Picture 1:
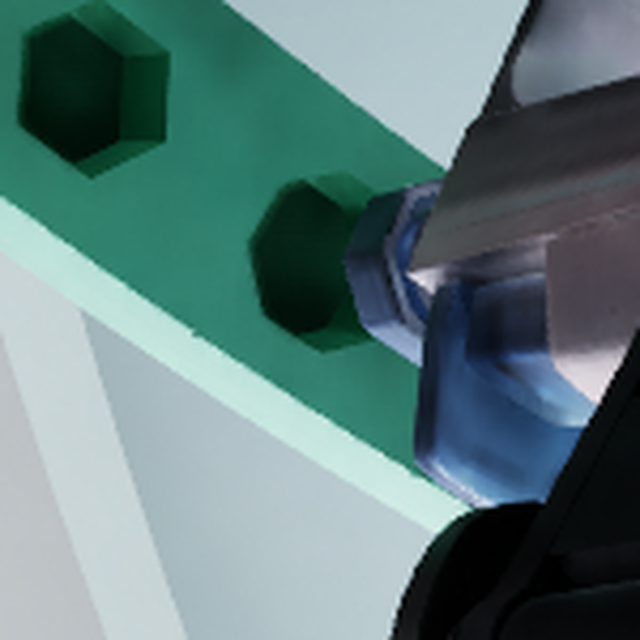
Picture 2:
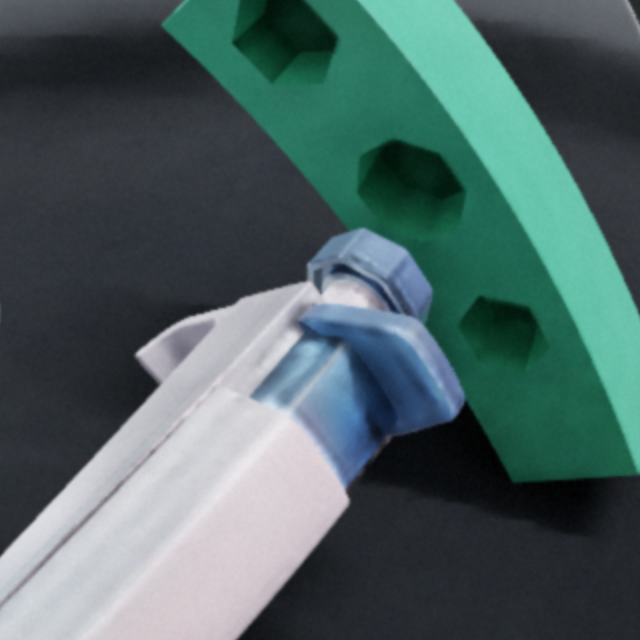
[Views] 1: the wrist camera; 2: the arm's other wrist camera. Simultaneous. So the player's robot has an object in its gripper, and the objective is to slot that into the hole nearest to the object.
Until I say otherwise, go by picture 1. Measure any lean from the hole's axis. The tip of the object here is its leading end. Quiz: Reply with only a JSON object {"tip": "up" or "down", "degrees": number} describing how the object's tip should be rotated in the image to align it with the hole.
{"tip": "up", "degrees": 9}

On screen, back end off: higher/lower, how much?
Higher, 9°

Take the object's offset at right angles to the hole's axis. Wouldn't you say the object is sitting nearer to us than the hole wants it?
Yes

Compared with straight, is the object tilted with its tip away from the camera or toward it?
It's tilted with its tip toward the camera.
